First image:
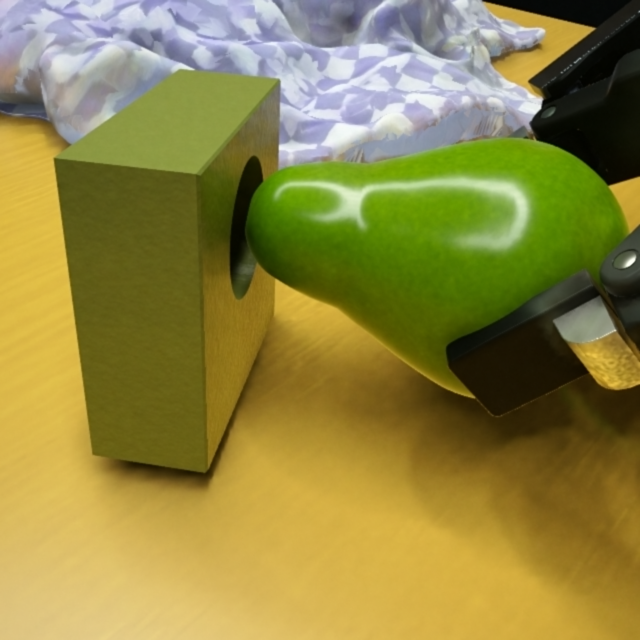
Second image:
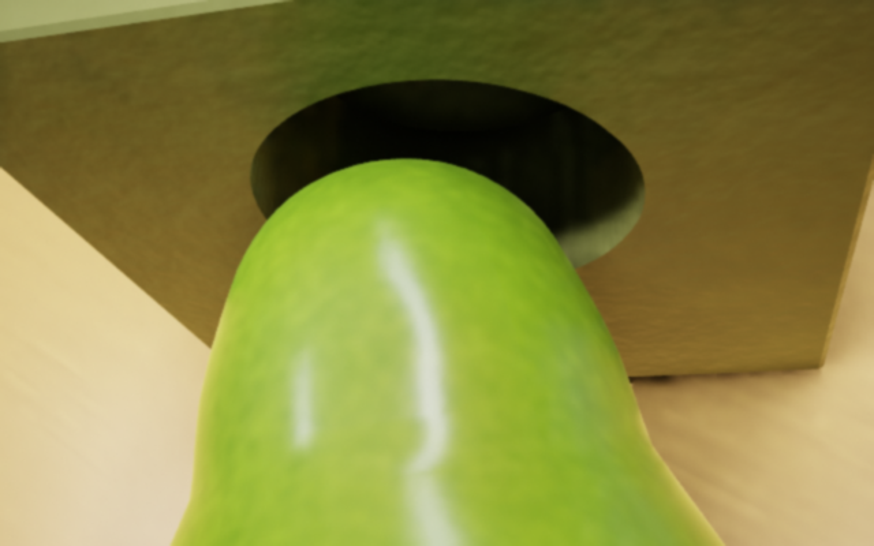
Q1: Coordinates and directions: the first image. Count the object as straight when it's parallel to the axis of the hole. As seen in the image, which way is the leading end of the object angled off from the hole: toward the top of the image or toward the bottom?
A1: top
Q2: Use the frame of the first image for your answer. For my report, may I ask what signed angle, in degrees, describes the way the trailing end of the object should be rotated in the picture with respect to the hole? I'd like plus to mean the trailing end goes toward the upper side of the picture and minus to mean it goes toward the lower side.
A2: +6°
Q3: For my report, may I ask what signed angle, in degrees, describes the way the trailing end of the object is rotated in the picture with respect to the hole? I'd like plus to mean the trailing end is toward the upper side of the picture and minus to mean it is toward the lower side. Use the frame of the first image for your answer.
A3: -6°
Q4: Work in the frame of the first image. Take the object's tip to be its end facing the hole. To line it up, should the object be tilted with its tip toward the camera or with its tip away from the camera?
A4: Tilt it 12° with its tip away from the camera.
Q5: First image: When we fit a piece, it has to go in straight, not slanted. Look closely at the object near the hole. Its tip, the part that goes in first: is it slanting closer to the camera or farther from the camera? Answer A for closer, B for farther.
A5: A
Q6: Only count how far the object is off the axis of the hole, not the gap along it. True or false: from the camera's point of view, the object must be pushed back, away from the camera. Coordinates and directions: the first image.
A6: True
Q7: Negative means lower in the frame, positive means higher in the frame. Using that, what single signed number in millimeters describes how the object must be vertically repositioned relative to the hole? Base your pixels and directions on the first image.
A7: -4.0 mm
